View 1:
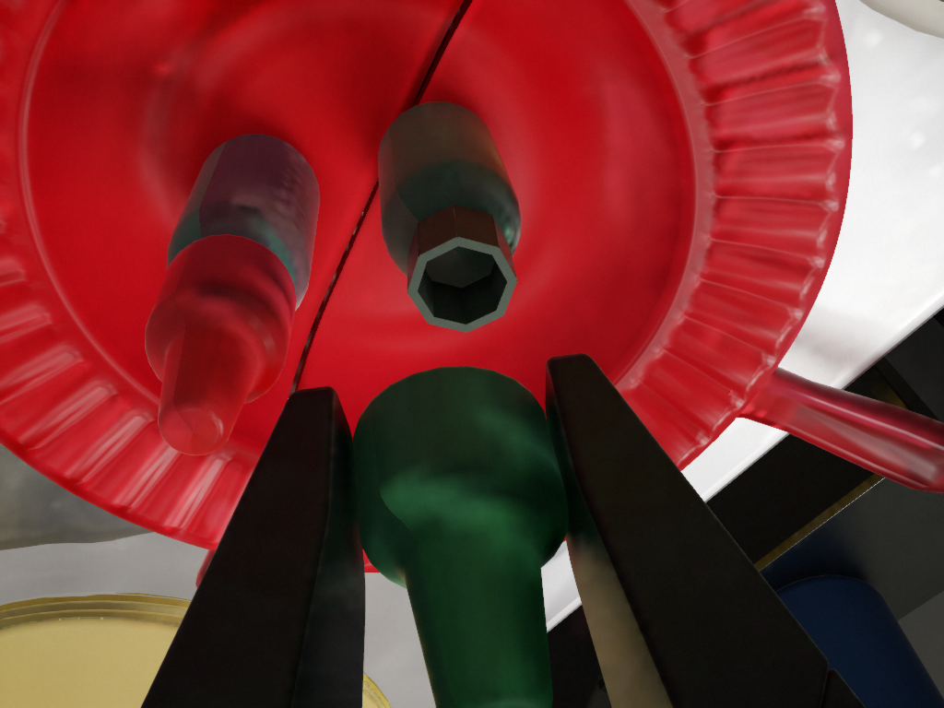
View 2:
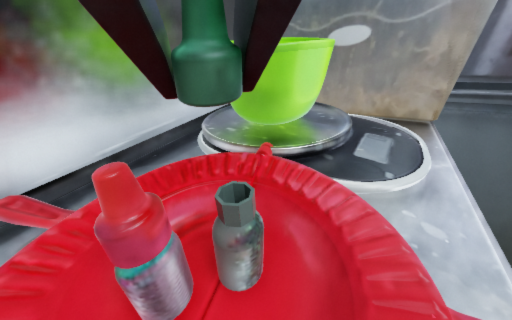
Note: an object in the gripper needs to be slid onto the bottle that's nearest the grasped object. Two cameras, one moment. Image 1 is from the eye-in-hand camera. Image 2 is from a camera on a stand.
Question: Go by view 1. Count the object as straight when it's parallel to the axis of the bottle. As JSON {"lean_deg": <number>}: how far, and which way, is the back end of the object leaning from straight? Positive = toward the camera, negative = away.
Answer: {"lean_deg": -6}

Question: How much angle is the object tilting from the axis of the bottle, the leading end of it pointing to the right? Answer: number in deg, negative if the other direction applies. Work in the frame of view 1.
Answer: -1

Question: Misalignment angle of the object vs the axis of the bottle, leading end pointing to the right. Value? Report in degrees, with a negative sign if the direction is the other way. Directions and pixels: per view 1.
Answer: -1

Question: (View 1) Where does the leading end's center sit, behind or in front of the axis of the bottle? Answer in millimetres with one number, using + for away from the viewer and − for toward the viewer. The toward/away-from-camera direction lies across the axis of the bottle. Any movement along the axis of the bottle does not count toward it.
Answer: -3.7
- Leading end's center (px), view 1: (449, 432)
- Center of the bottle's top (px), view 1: (461, 286)
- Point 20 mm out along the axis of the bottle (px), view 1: (471, 365)
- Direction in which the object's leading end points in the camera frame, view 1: [-0.09, -0.65, 0.75]
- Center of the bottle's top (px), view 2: (234, 192)
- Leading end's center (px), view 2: (211, 96)
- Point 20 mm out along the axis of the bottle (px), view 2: (228, 147)
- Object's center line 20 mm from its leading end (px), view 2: (200, 21)
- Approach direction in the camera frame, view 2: [0.05, 0.87, 0.49]
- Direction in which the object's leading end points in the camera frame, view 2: [0.01, 0.81, 0.58]
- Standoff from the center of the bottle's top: 36.8 mm
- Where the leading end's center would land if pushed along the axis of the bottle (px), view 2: (225, 188)
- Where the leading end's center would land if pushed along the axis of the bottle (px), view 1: (437, 265)
